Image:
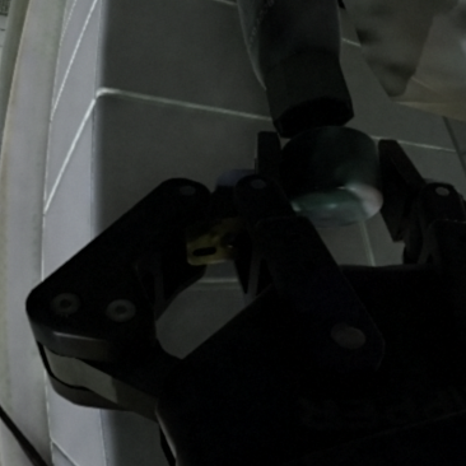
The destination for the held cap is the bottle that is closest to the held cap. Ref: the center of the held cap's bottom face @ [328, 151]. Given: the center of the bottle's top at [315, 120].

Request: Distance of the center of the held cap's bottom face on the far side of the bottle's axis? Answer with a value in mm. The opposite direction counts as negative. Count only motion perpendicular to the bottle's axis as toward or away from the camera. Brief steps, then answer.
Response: Leading end at [328, 151], bottle at [315, 120]
Gap along the axis ≈ 11.2 mm
Pushed straight on, it lands at [321, 125]
Its miss has a component of 6.8 px to the far side
Scale that way ≈ 1.26 px/mm
Offset = 6.8 / 1.26 = 5.4 mm
Answer: 5.4

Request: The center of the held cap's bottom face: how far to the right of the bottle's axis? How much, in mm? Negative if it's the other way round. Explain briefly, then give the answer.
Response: Leading end at [328, 151], bottle at [315, 120]
Gap along the axis ≈ 11.2 mm
Pushed straight on, it lands at [321, 125]
Its miss has a component of 4.6 px right
Scale that way ≈ 2.69 px/mm
Offset = 4.6 / 2.69 = 1.7 mm
Answer: 1.7

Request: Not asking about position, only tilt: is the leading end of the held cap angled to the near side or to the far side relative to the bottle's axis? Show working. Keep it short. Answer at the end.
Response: Leading end at [328, 151]
20 mm back along its center line: [331, 201]
If it were straight, that would be at [341, 202]
The difference has a component of 2.2 px to the near side
At about 0.87 px/mm, that's 2.2 / 0.87 = 2.5 mm
Its rear end leans asin(2.5 / 20) = 7° that way, so its leading end points to the far side
Answer: Far side

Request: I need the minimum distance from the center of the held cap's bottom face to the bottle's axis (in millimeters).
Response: 5.7 mm
